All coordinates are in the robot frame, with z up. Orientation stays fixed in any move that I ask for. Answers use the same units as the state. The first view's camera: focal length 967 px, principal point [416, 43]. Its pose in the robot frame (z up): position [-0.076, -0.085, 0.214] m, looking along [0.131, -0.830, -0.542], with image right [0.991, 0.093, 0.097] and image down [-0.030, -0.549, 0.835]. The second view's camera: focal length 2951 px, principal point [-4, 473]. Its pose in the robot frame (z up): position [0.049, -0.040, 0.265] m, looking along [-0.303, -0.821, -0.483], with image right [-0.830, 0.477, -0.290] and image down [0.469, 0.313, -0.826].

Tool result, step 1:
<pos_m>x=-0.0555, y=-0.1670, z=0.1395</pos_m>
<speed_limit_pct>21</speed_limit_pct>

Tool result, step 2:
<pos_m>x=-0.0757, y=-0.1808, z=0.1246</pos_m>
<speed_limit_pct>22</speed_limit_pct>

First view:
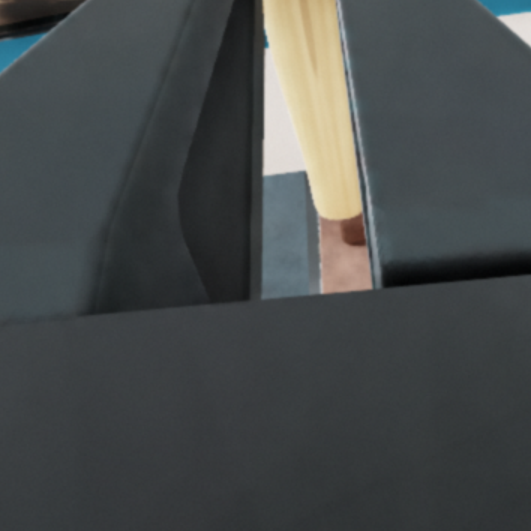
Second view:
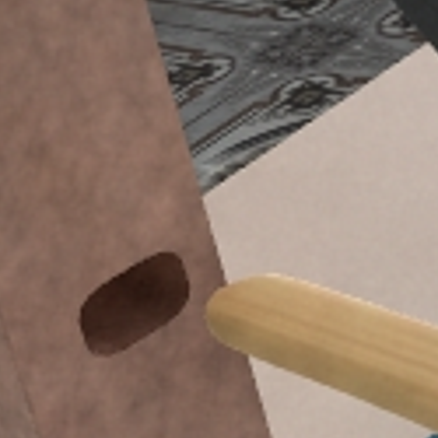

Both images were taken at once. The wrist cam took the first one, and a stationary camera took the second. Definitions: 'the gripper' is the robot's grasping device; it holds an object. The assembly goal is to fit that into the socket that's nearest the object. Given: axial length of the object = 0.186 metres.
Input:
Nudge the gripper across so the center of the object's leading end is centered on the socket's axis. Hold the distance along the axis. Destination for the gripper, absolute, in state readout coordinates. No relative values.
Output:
x=-0.0697, y=-0.1803, z=0.1255

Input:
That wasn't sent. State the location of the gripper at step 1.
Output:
x=-0.0555, y=-0.1670, z=0.1395

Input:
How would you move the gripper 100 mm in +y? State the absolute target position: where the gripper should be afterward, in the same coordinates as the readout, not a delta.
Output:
x=-0.0757, y=-0.0808, z=0.1246
